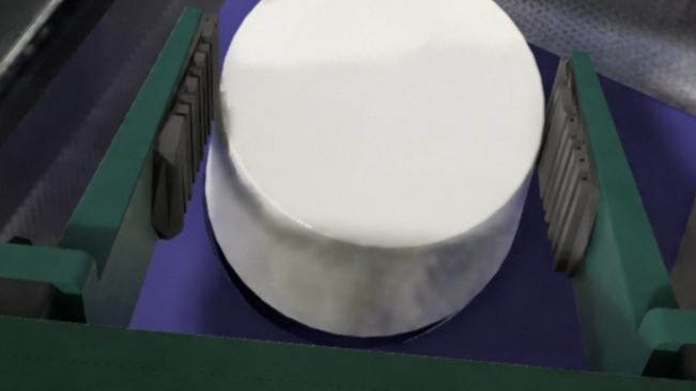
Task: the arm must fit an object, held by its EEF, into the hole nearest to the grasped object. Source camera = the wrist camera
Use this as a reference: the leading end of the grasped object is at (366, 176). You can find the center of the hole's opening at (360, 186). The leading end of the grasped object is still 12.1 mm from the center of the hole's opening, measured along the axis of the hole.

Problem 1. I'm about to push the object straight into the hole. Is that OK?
Not yet. Swing the object's back end 10° down in the image, pivoting on its leading end. Then push it straight in.
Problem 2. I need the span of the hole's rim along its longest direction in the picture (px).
311 px
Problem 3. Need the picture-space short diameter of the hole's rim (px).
306 px
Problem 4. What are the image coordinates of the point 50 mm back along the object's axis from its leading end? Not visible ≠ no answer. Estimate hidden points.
(385, 88)
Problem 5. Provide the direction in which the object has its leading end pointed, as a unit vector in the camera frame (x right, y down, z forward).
[-0.12, 0.46, 0.88]
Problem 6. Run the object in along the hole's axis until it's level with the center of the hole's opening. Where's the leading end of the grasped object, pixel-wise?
(364, 185)
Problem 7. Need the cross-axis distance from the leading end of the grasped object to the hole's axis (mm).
1.1 mm
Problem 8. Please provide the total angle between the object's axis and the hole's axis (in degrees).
10°
